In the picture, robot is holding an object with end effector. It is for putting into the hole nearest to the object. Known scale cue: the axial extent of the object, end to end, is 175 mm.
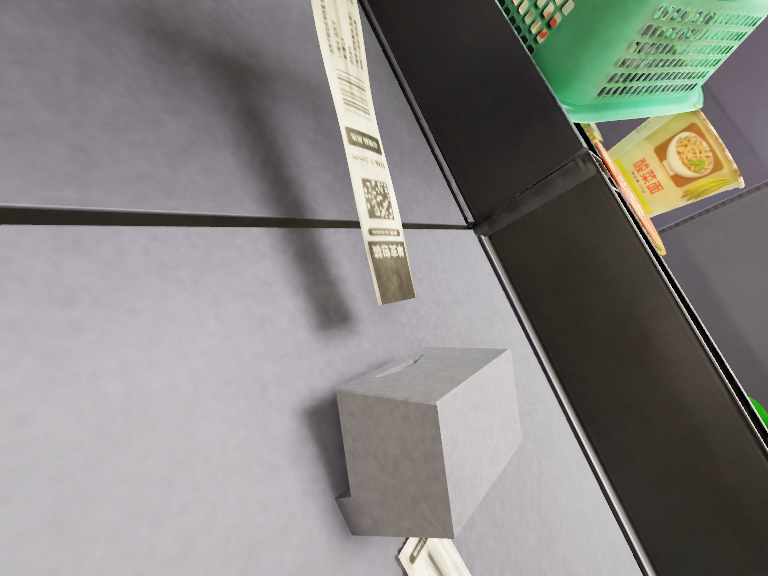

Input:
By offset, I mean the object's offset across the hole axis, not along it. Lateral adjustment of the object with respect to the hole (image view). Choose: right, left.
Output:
Left

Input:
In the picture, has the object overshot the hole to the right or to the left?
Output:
It has overshot to the right.

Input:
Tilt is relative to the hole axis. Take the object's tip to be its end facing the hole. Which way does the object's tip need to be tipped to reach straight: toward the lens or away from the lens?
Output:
Away from the lens, by 5°.

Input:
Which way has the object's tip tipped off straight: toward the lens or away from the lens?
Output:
Toward the lens, by 5°.

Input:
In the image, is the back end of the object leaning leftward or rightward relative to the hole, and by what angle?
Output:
Leftward, 4°

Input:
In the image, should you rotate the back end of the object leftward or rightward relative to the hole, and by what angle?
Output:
Rightward, 4°
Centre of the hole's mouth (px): (405, 365)
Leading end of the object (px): (400, 301)
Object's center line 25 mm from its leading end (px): (387, 240)
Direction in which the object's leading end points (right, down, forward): [0.20, 0.98, -0.04]

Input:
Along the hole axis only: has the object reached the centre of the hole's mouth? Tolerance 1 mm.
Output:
No
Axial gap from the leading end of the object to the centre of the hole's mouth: 24.9 mm
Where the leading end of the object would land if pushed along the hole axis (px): (408, 362)
